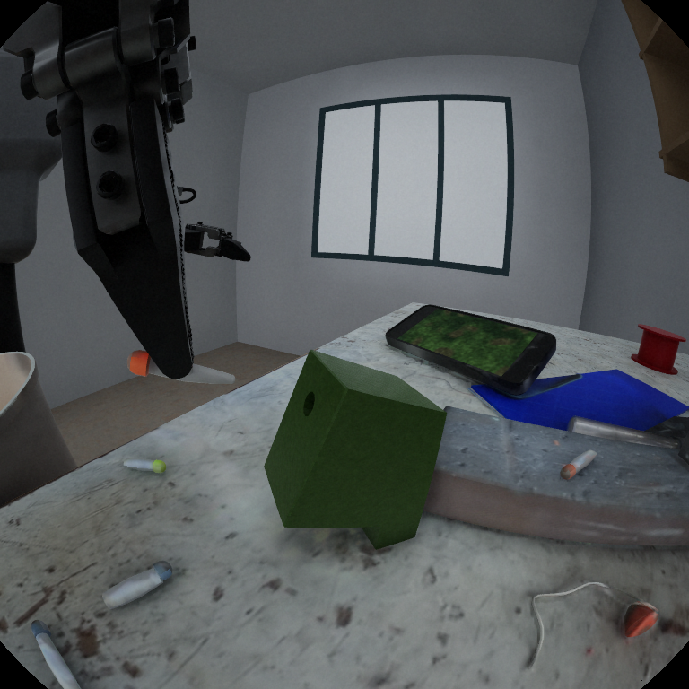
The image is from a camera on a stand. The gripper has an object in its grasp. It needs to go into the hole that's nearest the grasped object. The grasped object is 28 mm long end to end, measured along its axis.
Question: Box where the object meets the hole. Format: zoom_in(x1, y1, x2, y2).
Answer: zoom_in(80, 210, 390, 520)
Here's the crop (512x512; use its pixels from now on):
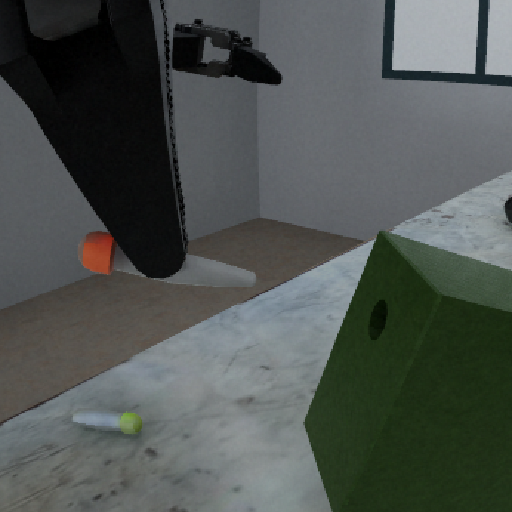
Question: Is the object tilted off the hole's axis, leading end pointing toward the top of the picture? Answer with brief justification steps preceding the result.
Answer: Leading end at (255,280)
20 mm back along its center line: (127,258)
If it were straight, that would be at (129,243)
The difference has a component of 14.5 px toward the bottom of the picture
At about 6.86 px/mm, that's 14.5 / 6.86 = 2.1 mm
Its back end leans asin(2.1 / 20) = 6° that way, so its leading end points toward the top of the picture
So: Yes
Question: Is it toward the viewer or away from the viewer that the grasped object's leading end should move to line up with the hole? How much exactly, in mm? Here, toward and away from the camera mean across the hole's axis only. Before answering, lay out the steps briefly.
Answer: Leading end at (255,280), hole at (377,320)
Gap along the axis ≈ 20.3 mm
Pushed straight in, it lands at (372,310)
Its miss has a component of 7.3 px away from the viewer
Scale that way ≈ 2.53 px/mm
Offset = 7.3 / 2.53 = 2.9 mm
So: Toward, 2.9 mm
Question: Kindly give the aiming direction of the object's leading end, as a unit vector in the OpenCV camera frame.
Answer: [0.87, 0.18, 0.47]
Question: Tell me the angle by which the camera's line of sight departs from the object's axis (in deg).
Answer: 81°
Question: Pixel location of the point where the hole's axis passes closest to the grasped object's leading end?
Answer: (256,290)
